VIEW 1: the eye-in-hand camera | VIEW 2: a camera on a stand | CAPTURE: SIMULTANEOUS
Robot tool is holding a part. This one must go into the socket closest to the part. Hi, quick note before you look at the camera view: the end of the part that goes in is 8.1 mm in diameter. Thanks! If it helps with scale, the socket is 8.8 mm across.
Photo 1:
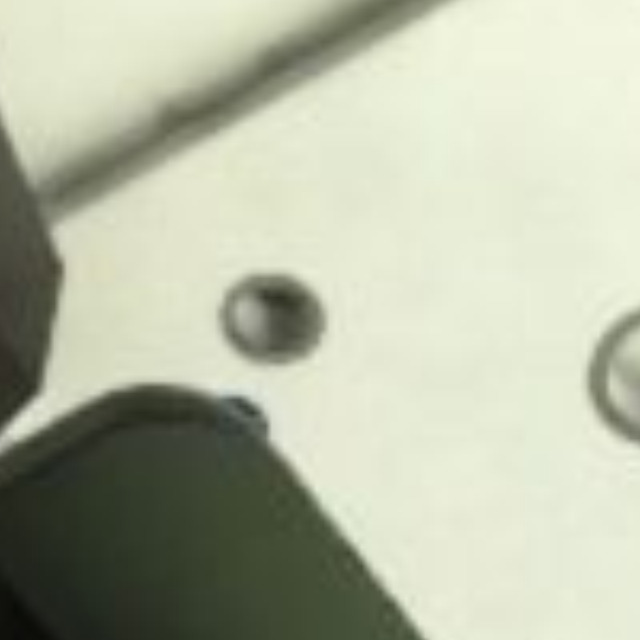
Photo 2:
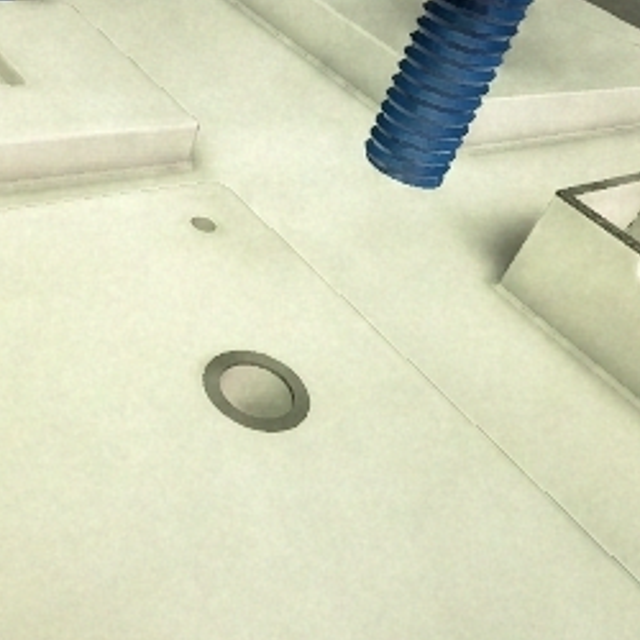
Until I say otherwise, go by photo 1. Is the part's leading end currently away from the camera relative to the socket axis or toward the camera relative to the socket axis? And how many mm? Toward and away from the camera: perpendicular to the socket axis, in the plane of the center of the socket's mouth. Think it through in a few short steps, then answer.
Photo 1: leading end at (229, 426), socket at (272, 319)
Photo 2: leading end at (402, 165), socket at (257, 389)
Let g be the gap along the axis, d the offset away from photo 1's camera, and s the offset to the right in photo 1
s ≈ -2.0 mm
In photo 1 it looks 11.8 mm out along the axis: 0.52 g + 0.85 d + 0.01 s = 11.8
In photo 2 it looks 24.4 mm out along the axis: 0.75 g - 0.12 d - 0.65 s = 24.4
Solving: g = 30.1 mm, d = -4.5 mm
Answer: 4.5 mm toward
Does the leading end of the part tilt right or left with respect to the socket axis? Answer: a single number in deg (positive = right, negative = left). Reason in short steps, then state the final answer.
Leading end at (229, 426)
10 mm back along its center line: (213, 482)
If it were straight, that would be at (216, 483)
The difference has a component of 3.2 px left
At about 10.28 px/mm, that's 3.2 / 10.28 = 0.3 mm
Its rear end leans asin(0.3 / 10) = 2° that way, so its leading end points right
Answer: 2
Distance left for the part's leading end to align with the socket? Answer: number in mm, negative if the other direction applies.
-2.0
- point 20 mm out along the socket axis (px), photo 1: (252, 412)
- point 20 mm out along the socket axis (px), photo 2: (317, 249)
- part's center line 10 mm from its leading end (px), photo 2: (449, 63)
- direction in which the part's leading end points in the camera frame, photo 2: [-0.28, 0.77, 0.58]
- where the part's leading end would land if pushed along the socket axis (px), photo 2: (296, 388)
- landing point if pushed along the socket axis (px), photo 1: (262, 284)
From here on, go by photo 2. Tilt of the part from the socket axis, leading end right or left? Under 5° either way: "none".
none
